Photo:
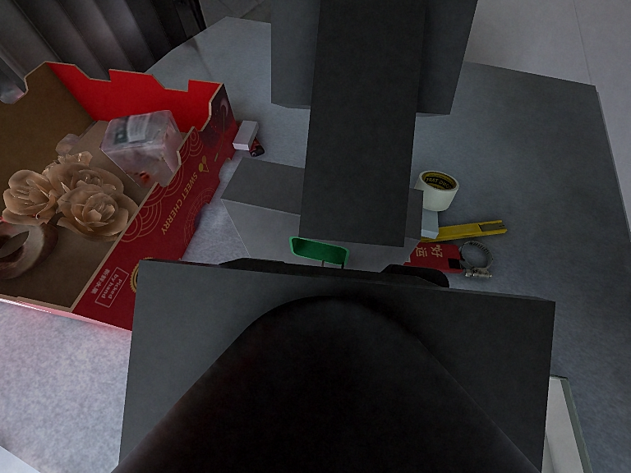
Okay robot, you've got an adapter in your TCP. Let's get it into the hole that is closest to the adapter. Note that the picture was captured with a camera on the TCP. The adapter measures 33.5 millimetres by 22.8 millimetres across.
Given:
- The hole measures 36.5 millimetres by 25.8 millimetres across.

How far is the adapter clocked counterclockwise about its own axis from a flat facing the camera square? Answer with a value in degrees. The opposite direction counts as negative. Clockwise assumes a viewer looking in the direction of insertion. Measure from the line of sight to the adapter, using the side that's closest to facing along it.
0
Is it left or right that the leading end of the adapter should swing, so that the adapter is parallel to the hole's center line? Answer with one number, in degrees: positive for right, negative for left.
7
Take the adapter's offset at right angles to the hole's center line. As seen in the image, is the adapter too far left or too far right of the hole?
Too far right
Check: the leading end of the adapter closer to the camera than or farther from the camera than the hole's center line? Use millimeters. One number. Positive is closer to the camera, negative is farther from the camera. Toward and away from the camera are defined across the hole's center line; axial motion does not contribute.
-1
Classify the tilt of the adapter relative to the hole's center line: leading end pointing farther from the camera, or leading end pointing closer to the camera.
Closer
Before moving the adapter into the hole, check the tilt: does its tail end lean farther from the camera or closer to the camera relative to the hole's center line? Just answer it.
Farther
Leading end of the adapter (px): (333, 262)
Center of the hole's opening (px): (318, 251)
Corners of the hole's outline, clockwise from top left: (291, 236), (347, 249), (343, 265), (293, 254)
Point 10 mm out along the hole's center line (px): (315, 265)
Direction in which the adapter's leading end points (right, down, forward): [0.13, -0.91, 0.40]
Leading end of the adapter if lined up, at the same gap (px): (317, 257)
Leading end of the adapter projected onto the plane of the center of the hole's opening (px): (334, 256)
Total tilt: 9°
